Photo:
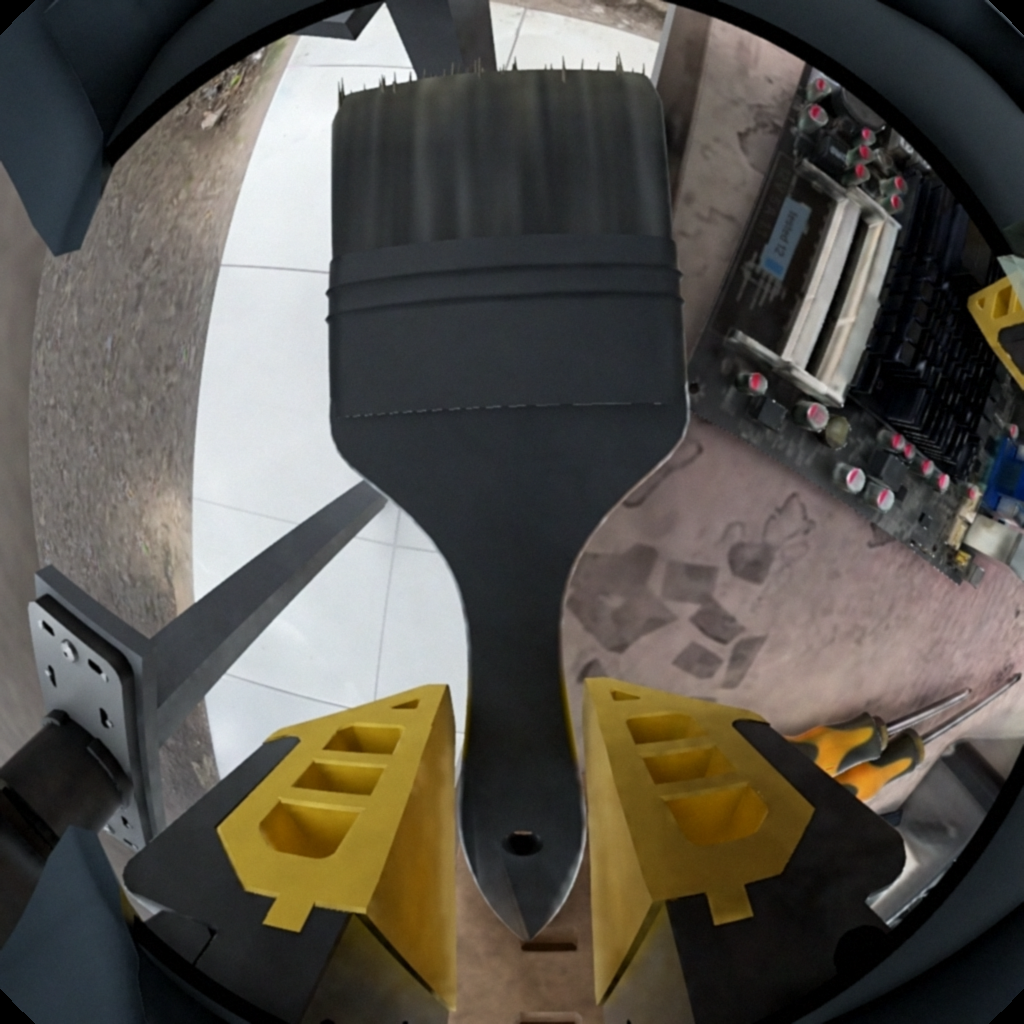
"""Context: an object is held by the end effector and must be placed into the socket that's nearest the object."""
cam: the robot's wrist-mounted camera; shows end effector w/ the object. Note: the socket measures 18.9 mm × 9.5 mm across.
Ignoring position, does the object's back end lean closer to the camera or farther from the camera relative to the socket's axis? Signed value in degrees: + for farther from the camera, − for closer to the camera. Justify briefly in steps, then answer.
If it were straight, the object would be seen about 23° from end-on
It's seen about 30° from end-on
Its back end leans 30 - 23 = 7° farther from the camera, so its leading end points closer to the camera
So: 7
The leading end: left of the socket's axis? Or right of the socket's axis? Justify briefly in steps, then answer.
Leading end at x=527, y=935, socket at x=549, y=939
Gap along the axis ≈ 5.1 mm
Pushed straight in, it lands at x=527, y=941
Its miss has a component of 22.1 px left
Scale that way ≈ 3.24 px/mm
Offset = 22.1 / 3.24 = 6.8 mm
So: left
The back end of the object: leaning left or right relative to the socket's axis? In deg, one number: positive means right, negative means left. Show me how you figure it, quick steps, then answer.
Leading end at x=527, y=935
50 mm back along its center line: x=523, y=838
If it were straight, that would be at x=523, y=857
The difference has a component of 0.6 px left
At about 4.25 px/mm, that's 0.6 / 4.25 = 0.1 mm
Its back end leans asin(0.1 / 50) = 0° that way
So: 0
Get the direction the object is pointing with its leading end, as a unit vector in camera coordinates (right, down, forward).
[0.04, 0.99, 0.17]
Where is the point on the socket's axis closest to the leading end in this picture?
x=549, y=933
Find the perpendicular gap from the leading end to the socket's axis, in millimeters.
6.9 mm
